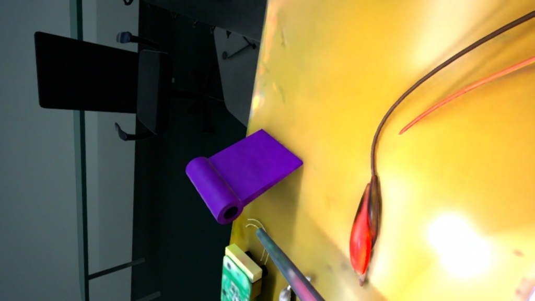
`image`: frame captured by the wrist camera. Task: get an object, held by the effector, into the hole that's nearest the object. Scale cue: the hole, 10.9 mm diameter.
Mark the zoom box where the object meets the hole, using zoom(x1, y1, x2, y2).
zoom(180, 170, 290, 280)
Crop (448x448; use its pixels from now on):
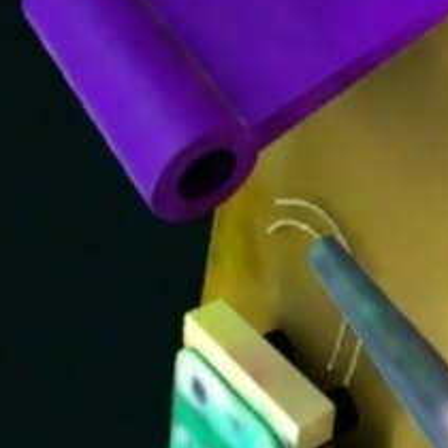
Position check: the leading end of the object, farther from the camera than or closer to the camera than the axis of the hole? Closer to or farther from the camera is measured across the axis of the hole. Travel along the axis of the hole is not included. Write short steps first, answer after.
Leading end at [320, 246], hole at [207, 175]
Gap along the axis ≈ 20.6 mm
Pushed straight in, it lands at [249, 155]
Its miss has a component of 10.9 px farther from the camera
Scale that way ≈ 3.36 px/mm
Offset = 10.9 / 3.36 = 3.2 mm
Final answer: Farther
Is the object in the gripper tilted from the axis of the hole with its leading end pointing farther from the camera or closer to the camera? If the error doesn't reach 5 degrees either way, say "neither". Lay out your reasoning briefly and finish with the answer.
If it were straight, the object would be seen about 64° from end-on
It's seen about 71° from end-on
Its back end leans 71 - 64 = 7° farther from the camera, so its leading end points closer to the camera
Final answer: Closer
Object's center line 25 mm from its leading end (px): [427, 386]
